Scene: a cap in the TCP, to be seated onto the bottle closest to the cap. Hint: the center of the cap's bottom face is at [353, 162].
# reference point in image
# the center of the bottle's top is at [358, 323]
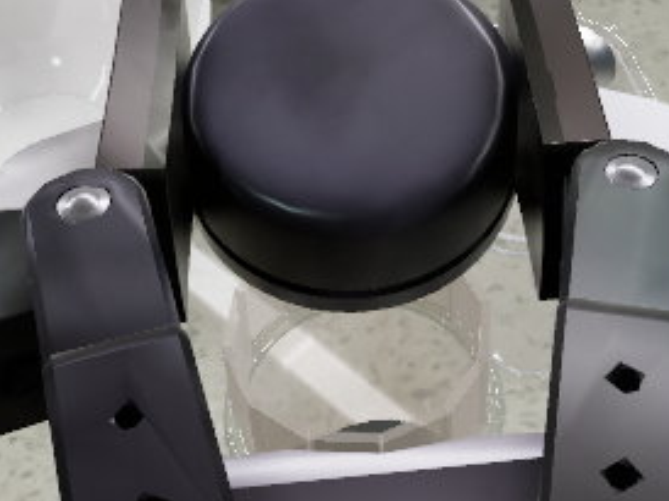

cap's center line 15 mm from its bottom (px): [351, 91]
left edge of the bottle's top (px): [223, 334]
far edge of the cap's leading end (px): [345, 31]
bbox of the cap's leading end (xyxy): [187, 32, 517, 314]
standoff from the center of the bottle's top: 24 mm
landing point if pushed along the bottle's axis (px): [360, 285]
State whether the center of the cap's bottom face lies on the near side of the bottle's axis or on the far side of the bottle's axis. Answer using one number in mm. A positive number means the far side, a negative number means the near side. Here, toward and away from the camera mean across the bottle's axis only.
6
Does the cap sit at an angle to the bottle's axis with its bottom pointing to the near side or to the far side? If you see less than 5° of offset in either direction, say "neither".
far side
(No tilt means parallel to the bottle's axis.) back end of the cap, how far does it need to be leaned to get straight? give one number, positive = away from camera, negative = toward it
+11°
